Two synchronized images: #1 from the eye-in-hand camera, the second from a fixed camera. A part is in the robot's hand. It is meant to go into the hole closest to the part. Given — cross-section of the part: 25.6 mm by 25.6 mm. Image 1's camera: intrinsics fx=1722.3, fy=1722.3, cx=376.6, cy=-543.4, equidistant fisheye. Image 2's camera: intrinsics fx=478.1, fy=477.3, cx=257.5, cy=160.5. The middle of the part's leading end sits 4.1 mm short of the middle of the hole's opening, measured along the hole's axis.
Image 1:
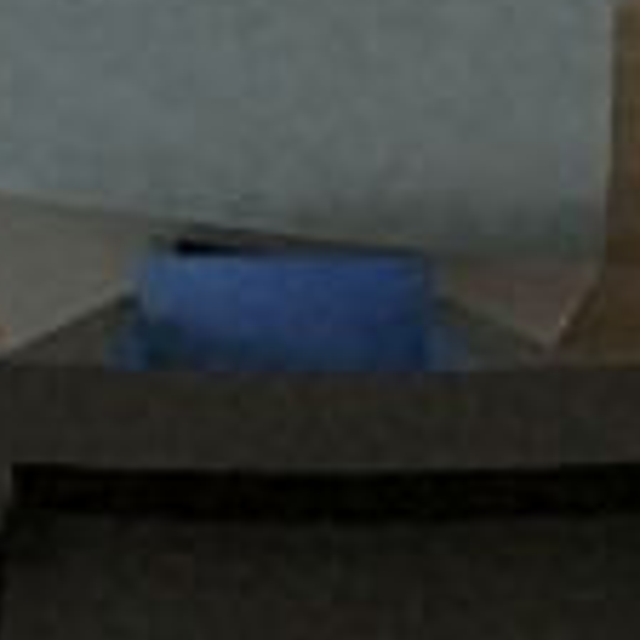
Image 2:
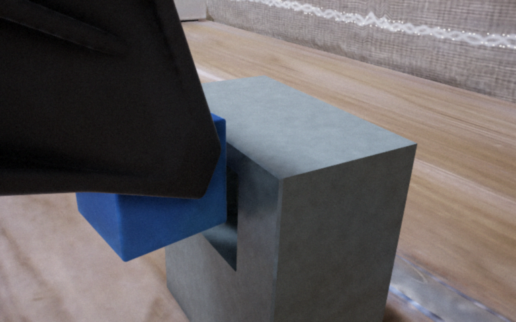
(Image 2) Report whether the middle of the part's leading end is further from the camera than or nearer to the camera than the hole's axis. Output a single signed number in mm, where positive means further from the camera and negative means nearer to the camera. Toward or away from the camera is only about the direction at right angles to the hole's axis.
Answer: -7

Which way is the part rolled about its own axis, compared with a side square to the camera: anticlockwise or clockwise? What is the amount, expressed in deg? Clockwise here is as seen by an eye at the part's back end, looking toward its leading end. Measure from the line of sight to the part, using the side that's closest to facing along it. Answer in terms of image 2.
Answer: clockwise, 28°

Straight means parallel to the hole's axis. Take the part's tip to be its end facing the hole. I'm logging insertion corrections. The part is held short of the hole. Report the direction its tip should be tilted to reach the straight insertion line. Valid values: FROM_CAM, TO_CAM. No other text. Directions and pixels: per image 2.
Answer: TO_CAM

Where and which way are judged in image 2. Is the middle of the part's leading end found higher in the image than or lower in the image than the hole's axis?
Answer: higher

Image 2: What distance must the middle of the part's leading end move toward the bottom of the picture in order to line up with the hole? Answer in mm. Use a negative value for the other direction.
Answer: 12

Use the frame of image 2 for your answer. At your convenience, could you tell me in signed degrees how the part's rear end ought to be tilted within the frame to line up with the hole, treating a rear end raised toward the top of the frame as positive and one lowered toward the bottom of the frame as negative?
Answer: +4°

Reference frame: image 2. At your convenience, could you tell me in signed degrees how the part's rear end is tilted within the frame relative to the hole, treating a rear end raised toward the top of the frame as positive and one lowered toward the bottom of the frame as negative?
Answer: -4°

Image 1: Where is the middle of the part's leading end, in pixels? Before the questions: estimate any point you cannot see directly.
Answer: [286, 291]

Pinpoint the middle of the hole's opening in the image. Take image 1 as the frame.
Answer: [287, 289]

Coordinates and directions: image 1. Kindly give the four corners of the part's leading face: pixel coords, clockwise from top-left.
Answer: [140, 252], [430, 253], [414, 321], [161, 320]

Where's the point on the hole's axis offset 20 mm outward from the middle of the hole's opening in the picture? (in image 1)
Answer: [263, 472]

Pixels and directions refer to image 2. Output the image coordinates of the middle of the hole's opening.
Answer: [211, 200]

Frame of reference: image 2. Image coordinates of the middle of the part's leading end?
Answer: [196, 154]

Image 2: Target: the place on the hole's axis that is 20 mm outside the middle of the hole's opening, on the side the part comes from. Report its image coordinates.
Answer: [135, 220]

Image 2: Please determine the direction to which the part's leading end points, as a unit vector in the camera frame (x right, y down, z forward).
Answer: [0.78, -0.25, 0.58]

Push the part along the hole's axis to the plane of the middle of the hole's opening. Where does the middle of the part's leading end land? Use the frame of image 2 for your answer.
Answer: [211, 151]

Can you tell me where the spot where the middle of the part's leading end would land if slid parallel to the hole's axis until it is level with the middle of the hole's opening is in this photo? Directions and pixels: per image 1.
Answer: [291, 251]
